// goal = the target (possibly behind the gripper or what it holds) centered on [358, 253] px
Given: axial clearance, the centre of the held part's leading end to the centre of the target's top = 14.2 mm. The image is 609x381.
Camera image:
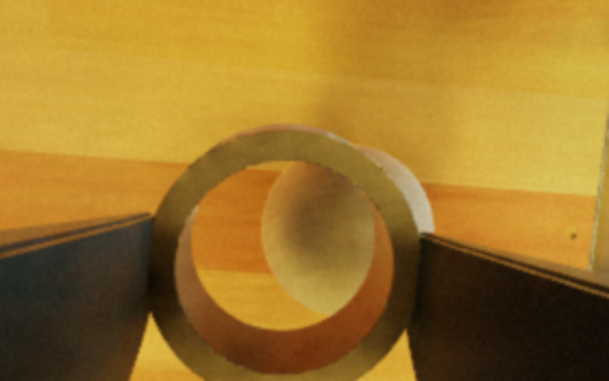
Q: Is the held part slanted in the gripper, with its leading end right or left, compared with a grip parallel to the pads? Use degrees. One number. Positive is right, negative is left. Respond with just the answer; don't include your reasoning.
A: 0
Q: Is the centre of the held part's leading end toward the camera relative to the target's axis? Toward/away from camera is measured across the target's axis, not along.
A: yes
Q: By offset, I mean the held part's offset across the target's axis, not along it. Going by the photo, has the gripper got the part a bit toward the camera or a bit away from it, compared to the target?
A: A bit toward the camera, 10.4 mm.
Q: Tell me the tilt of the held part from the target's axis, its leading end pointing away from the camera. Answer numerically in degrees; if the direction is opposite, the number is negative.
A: 0
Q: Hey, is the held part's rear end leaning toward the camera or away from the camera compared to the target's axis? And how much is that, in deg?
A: 0 deg
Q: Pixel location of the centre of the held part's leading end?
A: [284, 240]
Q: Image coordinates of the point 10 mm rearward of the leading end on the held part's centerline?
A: [285, 257]
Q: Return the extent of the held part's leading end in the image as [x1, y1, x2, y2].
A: [165, 124, 399, 354]
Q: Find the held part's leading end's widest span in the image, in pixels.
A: 237
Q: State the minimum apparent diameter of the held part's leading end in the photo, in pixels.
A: 229
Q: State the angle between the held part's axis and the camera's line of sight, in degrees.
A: 15
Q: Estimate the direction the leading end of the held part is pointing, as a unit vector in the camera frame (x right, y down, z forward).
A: [-0.08, -0.08, 0.99]
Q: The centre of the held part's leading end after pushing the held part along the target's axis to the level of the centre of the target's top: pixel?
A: [284, 221]
